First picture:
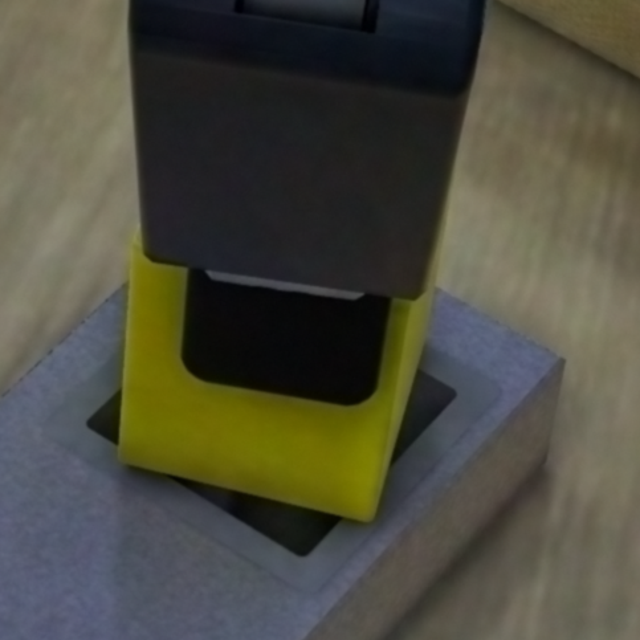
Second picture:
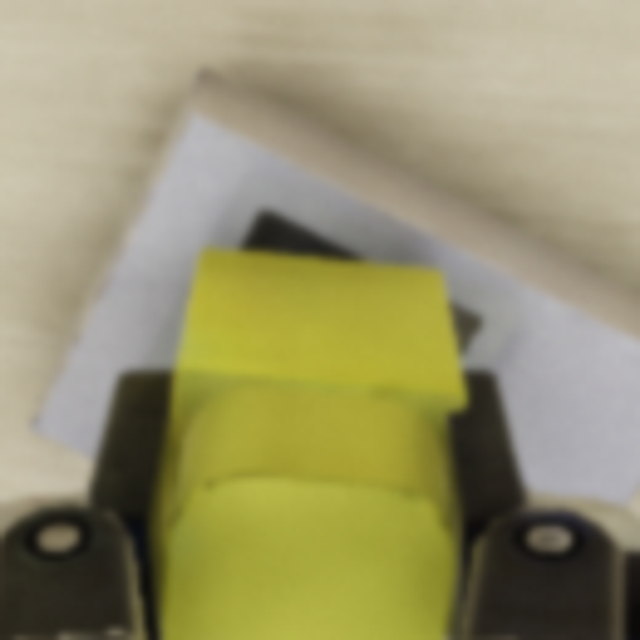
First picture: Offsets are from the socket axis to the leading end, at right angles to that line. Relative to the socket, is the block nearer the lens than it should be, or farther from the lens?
Farther
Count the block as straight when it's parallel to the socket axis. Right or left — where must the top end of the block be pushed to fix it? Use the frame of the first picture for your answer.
It must be pushed to the left.
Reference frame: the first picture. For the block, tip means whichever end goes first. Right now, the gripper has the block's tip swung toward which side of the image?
Left
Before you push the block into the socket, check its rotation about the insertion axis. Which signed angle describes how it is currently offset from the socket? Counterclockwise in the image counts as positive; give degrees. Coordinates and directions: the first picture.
+22°
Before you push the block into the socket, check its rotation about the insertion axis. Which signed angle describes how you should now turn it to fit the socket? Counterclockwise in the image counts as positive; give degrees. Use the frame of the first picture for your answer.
-22°
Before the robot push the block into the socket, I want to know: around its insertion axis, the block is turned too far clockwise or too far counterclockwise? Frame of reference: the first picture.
Too far counterclockwise
